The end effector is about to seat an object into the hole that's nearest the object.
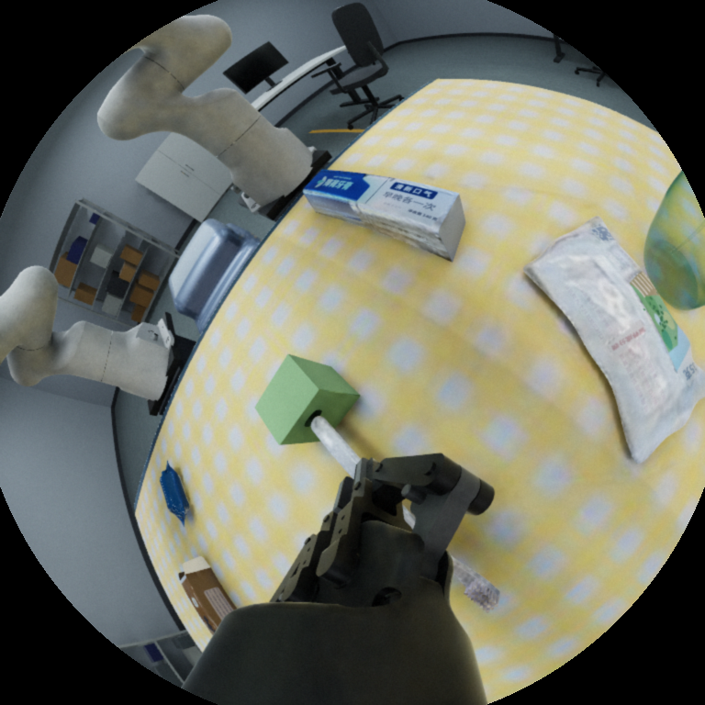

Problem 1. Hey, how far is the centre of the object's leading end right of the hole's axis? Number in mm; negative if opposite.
+0.5
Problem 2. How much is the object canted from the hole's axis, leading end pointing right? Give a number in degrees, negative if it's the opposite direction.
+1
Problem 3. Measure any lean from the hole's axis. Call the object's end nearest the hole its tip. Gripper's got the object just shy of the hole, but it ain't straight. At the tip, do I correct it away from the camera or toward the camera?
Toward
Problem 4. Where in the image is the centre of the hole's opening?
(313, 418)
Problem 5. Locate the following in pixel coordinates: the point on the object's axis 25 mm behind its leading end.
(331, 440)
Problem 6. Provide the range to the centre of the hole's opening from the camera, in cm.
21.4 cm
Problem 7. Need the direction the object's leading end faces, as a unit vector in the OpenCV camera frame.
[-0.60, -0.54, 0.59]
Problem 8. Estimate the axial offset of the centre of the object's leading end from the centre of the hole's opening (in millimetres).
1.0
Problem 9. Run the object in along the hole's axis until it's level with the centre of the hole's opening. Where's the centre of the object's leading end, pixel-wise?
(313, 418)
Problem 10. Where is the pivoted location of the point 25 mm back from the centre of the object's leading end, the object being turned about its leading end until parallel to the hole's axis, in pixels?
(332, 441)
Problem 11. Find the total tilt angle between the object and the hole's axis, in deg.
4
